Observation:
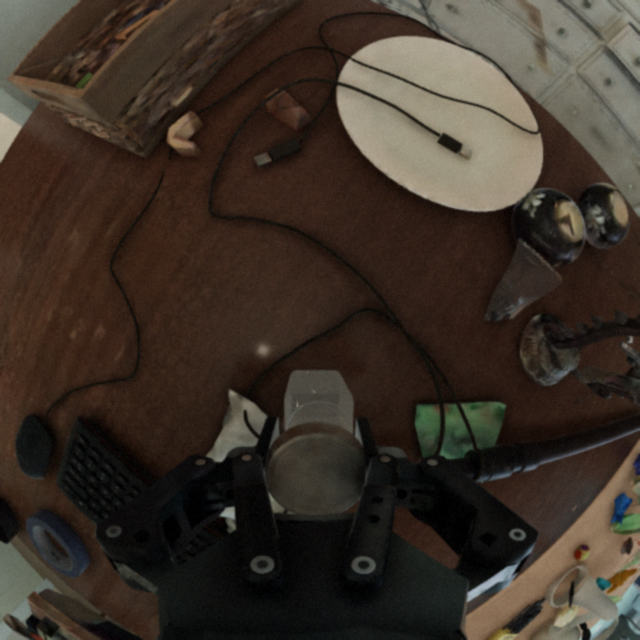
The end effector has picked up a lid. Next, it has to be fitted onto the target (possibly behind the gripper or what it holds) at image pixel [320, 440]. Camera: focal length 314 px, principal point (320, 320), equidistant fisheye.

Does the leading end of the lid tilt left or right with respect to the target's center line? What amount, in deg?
Right, 0.3 degrees

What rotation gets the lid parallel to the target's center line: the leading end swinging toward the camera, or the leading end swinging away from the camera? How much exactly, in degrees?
Away, 3.3 degrees

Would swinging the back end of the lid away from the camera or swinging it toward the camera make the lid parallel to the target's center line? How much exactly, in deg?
Toward, 3.3 degrees

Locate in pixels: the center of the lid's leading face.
(316, 466)

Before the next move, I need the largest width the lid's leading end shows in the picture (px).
100 px

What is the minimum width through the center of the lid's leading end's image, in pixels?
84 px

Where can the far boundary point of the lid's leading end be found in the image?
(317, 505)

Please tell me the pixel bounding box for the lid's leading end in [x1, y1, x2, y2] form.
[266, 421, 366, 505]

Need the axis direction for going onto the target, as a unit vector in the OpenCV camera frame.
[-0.01, -0.01, 1.00]

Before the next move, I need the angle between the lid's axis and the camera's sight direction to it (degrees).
30.8 degrees

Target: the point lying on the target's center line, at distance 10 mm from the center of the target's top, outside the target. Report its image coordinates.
(320, 448)

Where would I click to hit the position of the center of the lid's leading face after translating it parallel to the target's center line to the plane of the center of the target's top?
(316, 440)
